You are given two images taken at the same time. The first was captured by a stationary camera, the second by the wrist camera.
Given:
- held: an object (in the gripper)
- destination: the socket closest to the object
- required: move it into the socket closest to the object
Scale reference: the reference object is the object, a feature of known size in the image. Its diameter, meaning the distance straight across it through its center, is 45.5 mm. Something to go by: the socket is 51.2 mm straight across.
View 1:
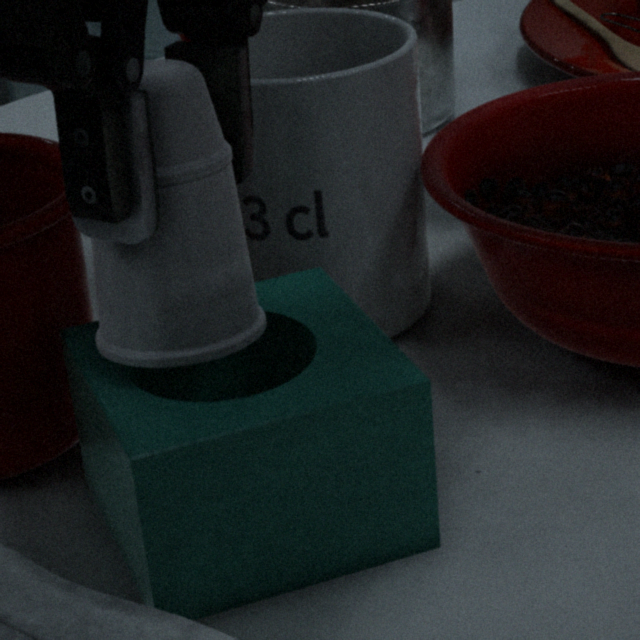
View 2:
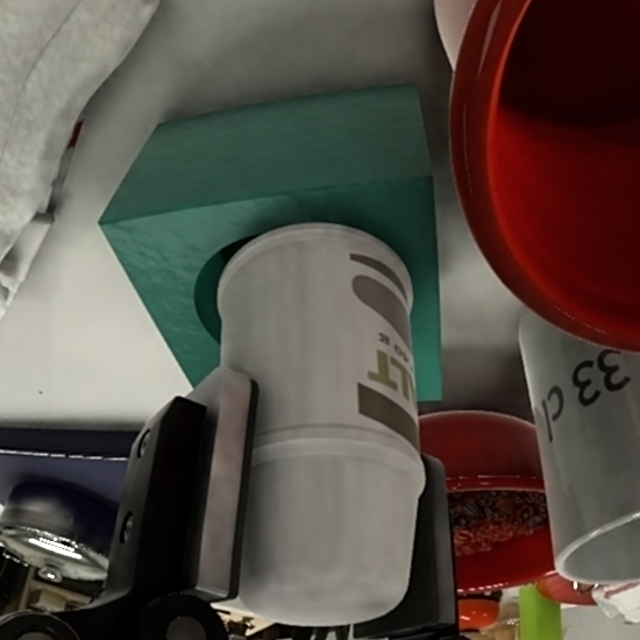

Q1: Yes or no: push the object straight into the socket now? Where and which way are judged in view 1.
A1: No. Tilt the object's tail end 5.8 degrees toward the viewer, pivoting on its leading end. Move the object 9.6 mm to the right and 5.6 mm toward the viewer. Then push it straight in.
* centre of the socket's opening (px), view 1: [220, 353]
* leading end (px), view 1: [181, 334]
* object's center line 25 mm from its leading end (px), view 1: [169, 245]
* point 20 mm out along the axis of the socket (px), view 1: [212, 285]
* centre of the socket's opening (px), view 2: [292, 311]
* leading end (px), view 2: [314, 298]
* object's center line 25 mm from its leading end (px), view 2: [317, 385]
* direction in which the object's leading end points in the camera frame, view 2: [0.00, -0.80, 0.60]
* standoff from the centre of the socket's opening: 4.3 mm
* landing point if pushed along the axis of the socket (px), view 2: [316, 286]
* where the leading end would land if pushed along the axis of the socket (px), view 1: [183, 348]
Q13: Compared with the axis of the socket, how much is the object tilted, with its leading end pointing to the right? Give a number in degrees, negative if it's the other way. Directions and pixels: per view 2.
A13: -5.8
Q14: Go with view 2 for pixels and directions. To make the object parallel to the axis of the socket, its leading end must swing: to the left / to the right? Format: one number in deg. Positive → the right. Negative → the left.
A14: 5.8
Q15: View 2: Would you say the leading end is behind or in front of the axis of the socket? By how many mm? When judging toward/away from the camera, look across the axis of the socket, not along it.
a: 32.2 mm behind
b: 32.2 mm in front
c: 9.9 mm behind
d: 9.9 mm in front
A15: d
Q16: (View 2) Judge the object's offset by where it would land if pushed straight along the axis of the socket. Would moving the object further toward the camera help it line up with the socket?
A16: No
